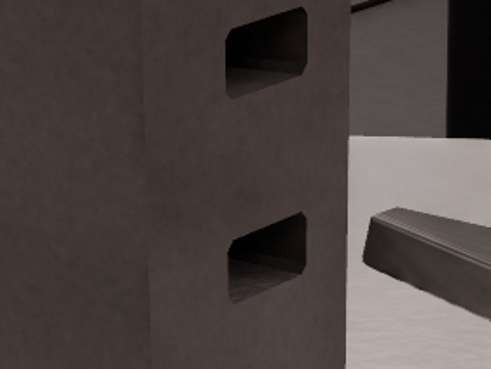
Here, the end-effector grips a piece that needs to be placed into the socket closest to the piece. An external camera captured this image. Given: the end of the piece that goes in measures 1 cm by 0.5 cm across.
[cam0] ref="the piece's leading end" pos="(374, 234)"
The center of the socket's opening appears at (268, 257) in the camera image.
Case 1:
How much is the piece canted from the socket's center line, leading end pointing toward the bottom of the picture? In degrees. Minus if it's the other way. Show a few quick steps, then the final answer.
Leading end at (374, 234)
10 mm back along its center line: (489, 270)
If it were straight, that would be at (488, 256)
The difference has a component of 13.3 px toward the bottom of the picture
At about 12.15 px/mm, that's 13.3 / 12.15 = 1.1 mm
Its tail end leans asin(1.1 / 10) = 6° that way, so its leading end points toward the top of the picture
=> -6

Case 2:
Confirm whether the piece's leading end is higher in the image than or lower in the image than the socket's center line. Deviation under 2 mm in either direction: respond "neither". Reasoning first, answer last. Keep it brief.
Leading end at (374, 234), socket at (268, 257)
Gap along the axis ≈ 8.2 mm
Pushed straight in, it lands at (291, 217)
Its miss has a component of 44.3 px toward the top of the picture
Scale that way ≈ 10.88 px/mm
Offset = 44.3 / 10.88 = 4.1 mm
=> Higher

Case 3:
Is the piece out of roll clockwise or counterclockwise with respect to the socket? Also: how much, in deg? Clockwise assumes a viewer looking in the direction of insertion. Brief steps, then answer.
Across its leading end, its midline runs from (368, 260) to (380, 207)
Matched to the socket, that would run from (370, 259) to (378, 208)
So it's rolled about 6° clockwise
=> Clockwise, 6 degrees

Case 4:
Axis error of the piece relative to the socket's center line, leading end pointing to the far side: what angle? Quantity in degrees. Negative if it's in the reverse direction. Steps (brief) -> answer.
Leading end at (374, 234)
10 mm back along its center line: (489, 270)
If it were straight, that would be at (488, 256)
The difference has a component of 5.9 px to the far side
At about 6.32 px/mm, that's 5.9 / 6.32 = 0.9 mm
Its tail end leans asin(0.9 / 10) = 5° that way, so its leading end points to the near side
=> -5

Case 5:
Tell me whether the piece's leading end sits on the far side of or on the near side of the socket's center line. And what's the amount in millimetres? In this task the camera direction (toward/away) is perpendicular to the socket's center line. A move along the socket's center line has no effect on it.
Far side, 1.9 mm
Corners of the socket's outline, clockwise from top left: (227, 242), (306, 209), (306, 272), (228, 307)
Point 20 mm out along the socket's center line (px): (484, 306)
